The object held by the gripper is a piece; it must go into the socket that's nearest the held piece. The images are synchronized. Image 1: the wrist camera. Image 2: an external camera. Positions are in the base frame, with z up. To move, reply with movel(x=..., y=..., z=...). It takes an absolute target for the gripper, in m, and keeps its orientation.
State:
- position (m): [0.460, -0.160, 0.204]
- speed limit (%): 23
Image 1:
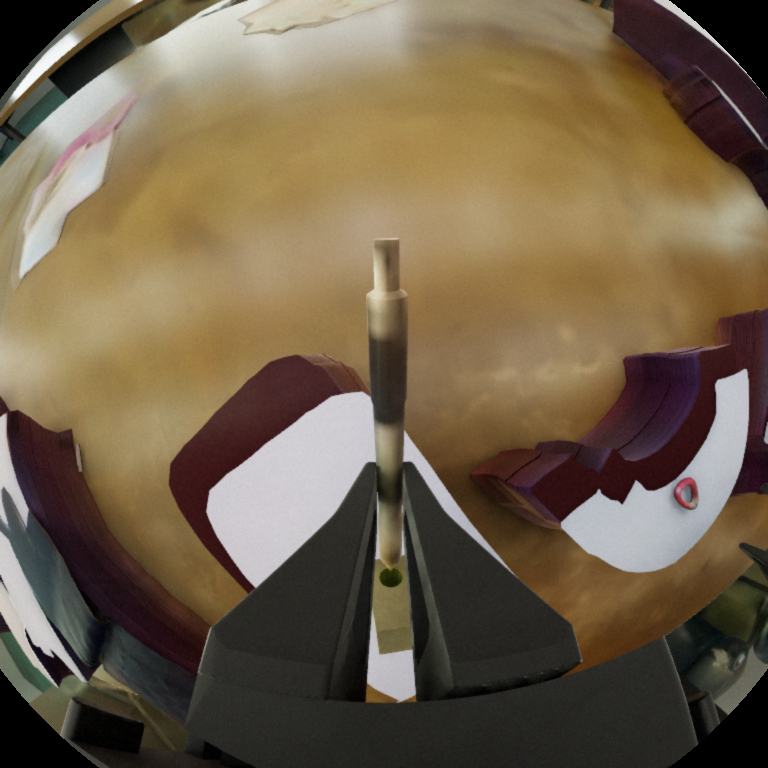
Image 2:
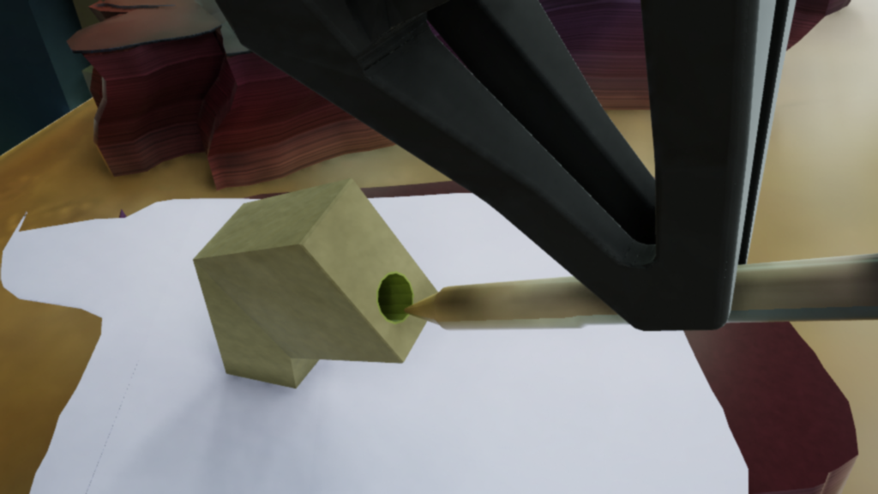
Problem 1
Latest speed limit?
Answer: 23%
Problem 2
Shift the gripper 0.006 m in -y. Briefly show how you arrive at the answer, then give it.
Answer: Now at [0.460, -0.160, 0.204]
Move by [0.000, -0.006, 0.000]
x: 0.460 + 0.000 = 0.460
y: -0.160 - 0.006 = -0.166
z: 0.204 + 0.000 = 0.204
Answer: movel(x=0.460, y=-0.166, z=0.204)
